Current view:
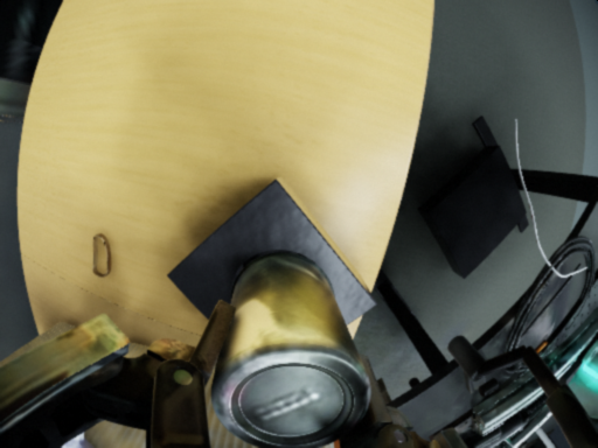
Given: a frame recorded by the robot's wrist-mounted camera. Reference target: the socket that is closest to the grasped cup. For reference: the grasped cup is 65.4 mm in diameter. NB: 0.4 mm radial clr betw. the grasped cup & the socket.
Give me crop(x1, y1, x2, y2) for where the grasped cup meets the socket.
crop(190, 128, 510, 448)
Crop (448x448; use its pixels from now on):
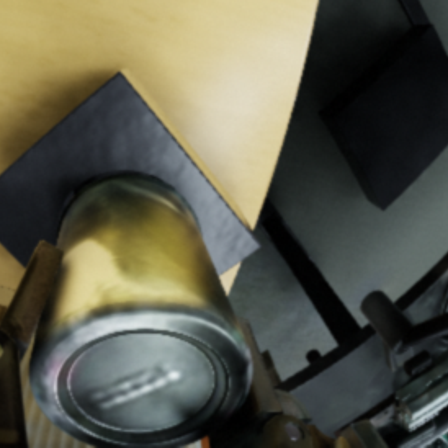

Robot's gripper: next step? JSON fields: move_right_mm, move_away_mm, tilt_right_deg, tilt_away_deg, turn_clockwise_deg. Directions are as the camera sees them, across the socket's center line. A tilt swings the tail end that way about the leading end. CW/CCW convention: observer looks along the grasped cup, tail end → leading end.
{"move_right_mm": -1.4, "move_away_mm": 0.4, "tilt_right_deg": -4, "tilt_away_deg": 9, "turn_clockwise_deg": 0}

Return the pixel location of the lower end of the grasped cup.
(129, 245)

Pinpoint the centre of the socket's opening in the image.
(127, 237)

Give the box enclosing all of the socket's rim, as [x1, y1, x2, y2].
[58, 170, 197, 293]

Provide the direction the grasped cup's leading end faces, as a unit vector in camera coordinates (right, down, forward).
[-0.09, -0.06, 0.99]

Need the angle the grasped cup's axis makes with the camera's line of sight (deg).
21.1°

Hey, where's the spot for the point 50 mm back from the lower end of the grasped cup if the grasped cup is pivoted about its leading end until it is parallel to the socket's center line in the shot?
(122, 320)

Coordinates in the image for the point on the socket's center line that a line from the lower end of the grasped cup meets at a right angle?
(126, 245)

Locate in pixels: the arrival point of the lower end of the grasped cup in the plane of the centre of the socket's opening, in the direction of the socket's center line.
(130, 236)
